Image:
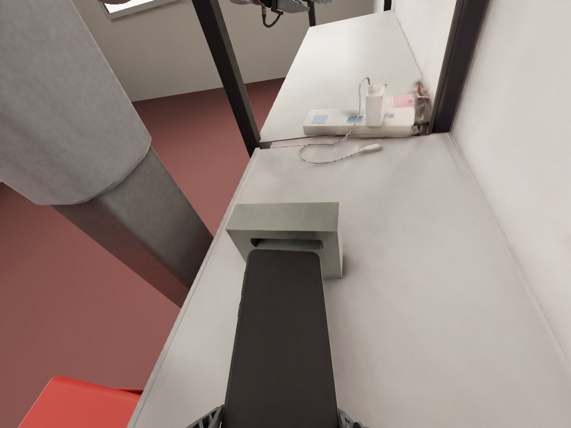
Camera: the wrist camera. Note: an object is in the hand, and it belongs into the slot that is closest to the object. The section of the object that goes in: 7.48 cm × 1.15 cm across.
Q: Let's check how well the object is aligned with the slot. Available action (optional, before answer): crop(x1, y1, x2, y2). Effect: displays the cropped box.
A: crop(120, 158, 390, 428)
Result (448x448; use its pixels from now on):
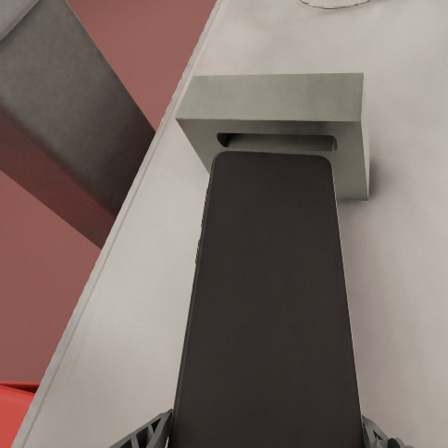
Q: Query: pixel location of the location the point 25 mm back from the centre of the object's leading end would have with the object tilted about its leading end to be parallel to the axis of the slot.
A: [264, 191]
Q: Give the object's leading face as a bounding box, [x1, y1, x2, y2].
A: [220, 148, 323, 163]
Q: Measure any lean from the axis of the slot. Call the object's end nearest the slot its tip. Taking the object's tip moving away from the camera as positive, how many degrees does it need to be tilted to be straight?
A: -8°
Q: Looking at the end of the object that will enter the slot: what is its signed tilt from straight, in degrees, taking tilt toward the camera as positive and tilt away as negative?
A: -8°
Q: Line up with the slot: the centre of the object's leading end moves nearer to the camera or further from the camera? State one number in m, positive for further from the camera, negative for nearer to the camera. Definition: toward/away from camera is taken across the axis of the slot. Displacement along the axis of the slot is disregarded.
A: 0.000
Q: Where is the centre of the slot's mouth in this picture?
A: [275, 141]
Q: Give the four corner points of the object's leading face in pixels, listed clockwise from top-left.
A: [220, 148], [323, 153], [321, 163], [221, 159]
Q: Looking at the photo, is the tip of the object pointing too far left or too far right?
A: It's pointing too far left.
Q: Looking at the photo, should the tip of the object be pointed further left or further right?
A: It should be pointed further right.
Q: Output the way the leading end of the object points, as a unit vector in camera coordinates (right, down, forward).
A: [0.00, -0.67, 0.75]
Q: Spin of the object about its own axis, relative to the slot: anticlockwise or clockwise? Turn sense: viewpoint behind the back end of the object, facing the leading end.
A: Clockwise
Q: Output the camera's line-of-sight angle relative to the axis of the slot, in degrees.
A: 56
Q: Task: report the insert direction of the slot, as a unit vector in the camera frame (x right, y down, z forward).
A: [0.18, -0.74, 0.65]
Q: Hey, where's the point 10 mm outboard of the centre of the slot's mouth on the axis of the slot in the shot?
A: [272, 154]
